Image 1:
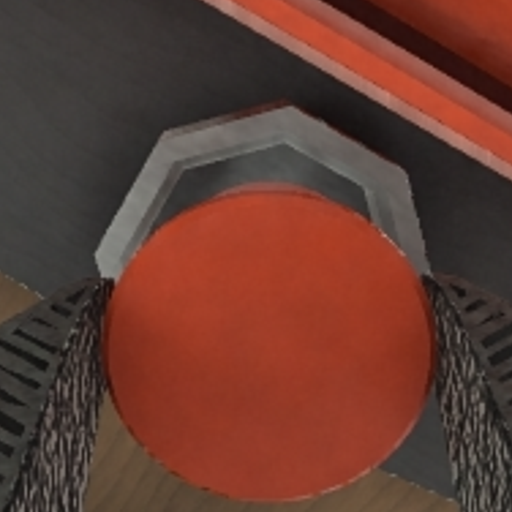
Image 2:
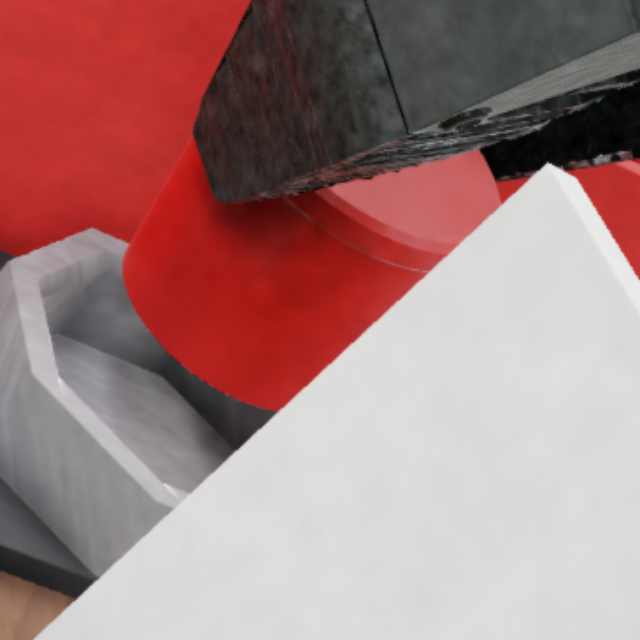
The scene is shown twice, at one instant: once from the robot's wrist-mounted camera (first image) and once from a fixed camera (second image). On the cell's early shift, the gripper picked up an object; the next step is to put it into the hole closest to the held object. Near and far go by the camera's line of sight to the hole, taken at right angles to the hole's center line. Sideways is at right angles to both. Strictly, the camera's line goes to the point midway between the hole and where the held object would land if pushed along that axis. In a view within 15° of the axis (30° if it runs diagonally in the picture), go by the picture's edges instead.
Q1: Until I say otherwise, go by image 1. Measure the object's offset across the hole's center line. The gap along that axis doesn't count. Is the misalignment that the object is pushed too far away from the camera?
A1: No
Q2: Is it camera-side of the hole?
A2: Yes.
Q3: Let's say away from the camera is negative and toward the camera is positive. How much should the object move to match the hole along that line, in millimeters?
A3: -2.0 mm
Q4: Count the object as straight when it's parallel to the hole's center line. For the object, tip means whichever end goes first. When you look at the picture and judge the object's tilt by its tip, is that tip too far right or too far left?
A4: The tip is too far right.
